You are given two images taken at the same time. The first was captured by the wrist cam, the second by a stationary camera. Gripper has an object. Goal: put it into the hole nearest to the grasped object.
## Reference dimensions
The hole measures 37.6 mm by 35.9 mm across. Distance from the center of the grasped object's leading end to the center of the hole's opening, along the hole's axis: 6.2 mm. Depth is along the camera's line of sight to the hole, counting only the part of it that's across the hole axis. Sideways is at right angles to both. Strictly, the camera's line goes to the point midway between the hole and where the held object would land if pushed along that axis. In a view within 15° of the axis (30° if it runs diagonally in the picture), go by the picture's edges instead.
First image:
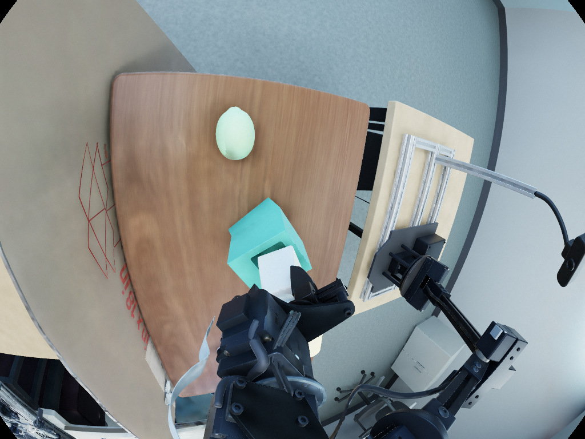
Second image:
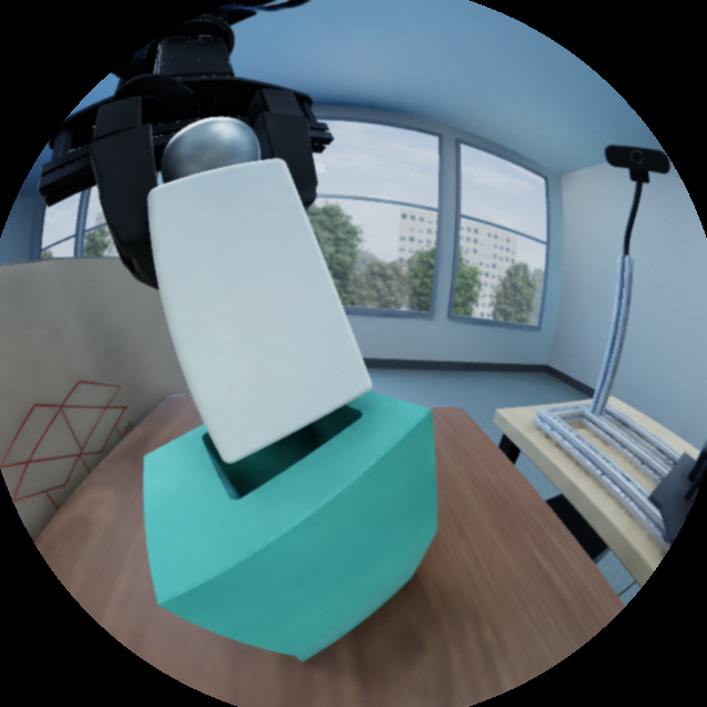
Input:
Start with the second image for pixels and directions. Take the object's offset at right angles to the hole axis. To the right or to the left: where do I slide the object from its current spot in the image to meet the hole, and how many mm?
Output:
To the left, 6 mm
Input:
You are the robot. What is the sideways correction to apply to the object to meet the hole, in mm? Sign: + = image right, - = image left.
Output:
-6 mm
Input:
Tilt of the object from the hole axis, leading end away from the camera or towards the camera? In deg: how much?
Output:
1.2° towards
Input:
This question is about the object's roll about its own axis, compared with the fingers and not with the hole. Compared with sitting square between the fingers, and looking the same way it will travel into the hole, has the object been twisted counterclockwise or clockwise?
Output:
clockwise
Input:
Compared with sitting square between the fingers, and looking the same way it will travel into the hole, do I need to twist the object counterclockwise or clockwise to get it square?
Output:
counterclockwise
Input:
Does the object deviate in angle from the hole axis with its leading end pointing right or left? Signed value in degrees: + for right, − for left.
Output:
2.0
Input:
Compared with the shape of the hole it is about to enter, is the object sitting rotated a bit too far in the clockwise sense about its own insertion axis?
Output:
Yes
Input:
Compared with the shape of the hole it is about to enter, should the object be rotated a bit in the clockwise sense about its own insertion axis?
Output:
No
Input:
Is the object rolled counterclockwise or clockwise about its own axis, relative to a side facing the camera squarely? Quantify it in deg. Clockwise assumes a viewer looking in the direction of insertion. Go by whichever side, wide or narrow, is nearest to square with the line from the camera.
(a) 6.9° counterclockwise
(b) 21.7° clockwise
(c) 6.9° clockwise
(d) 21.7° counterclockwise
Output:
a
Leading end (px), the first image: (280, 264)
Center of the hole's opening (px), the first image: (274, 262)
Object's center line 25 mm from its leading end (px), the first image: (282, 279)
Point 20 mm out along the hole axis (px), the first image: (276, 273)
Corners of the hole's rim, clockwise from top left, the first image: (249, 258), (281, 240), (298, 264), (268, 281)
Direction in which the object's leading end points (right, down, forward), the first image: [-0.10, -0.41, 0.91]
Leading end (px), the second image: (282, 401)
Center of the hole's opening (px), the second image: (271, 428)
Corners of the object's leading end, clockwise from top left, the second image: (217, 407), (316, 361), (377, 389), (226, 469)
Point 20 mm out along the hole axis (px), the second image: (243, 361)
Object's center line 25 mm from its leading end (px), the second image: (246, 310)
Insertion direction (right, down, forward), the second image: [0.22, 0.92, 0.33]
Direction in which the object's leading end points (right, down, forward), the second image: [0.26, 0.91, 0.33]
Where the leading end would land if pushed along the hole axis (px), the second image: (290, 420)
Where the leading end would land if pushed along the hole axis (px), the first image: (280, 260)
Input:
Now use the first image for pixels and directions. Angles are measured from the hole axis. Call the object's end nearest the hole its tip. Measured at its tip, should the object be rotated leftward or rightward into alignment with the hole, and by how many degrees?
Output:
Leftward, 2.2°
